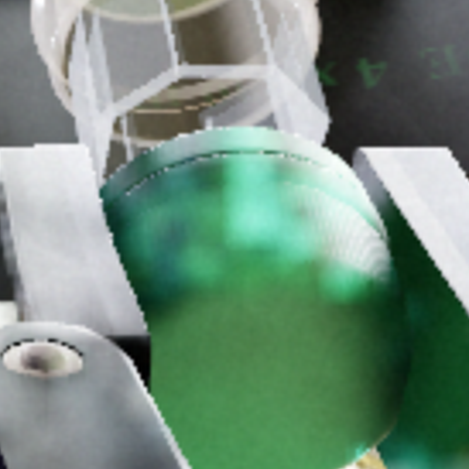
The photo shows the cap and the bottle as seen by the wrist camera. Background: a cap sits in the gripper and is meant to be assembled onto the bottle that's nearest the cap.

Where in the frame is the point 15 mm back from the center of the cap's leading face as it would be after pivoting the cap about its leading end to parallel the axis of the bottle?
(252, 385)

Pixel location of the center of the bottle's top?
(205, 151)

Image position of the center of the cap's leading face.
(222, 245)

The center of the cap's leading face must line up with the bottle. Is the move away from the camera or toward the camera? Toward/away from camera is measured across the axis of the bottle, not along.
Toward

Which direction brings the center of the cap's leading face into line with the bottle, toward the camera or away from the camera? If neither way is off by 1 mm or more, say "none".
Toward

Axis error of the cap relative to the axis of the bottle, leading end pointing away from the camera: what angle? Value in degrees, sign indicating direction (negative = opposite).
8

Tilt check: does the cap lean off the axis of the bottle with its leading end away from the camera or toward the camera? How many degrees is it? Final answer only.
Away, 8°

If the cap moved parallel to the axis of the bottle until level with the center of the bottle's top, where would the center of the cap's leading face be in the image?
(211, 194)

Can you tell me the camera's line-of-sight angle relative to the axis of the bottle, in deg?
46°

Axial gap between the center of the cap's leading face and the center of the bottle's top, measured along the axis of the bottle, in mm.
6.1 mm

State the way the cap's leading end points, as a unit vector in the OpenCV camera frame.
[0.00, -0.61, 0.79]
